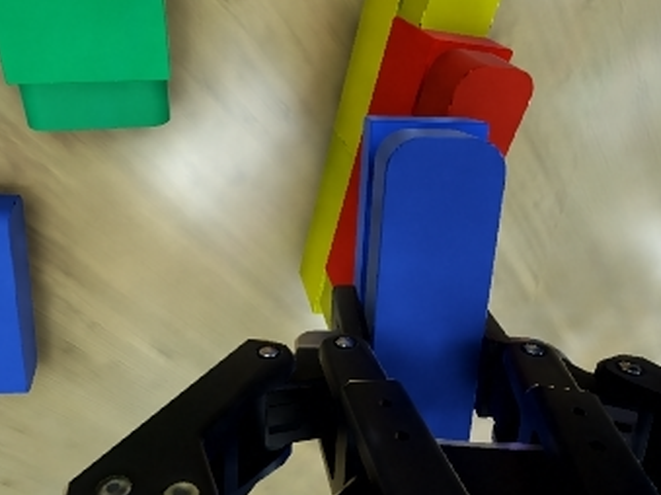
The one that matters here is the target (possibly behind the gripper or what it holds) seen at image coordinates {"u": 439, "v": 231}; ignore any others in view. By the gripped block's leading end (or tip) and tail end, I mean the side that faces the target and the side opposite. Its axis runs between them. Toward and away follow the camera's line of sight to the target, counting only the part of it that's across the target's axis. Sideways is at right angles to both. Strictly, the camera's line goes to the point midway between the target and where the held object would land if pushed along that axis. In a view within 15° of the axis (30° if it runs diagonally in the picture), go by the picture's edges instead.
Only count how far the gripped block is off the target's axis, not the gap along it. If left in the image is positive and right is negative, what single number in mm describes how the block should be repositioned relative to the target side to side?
-27 mm
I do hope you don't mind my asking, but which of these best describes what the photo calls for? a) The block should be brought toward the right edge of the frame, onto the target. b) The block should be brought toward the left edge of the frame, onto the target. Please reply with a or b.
a
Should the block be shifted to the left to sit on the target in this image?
No
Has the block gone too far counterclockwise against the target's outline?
Yes
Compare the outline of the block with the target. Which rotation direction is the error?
Counterclockwise
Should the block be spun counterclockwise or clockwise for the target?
Clockwise
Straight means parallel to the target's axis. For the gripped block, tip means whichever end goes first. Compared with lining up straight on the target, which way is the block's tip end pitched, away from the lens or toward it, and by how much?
Away from the lens, 22°
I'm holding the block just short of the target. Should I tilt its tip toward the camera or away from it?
Toward the camera.
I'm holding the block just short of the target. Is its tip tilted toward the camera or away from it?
Away from the camera.
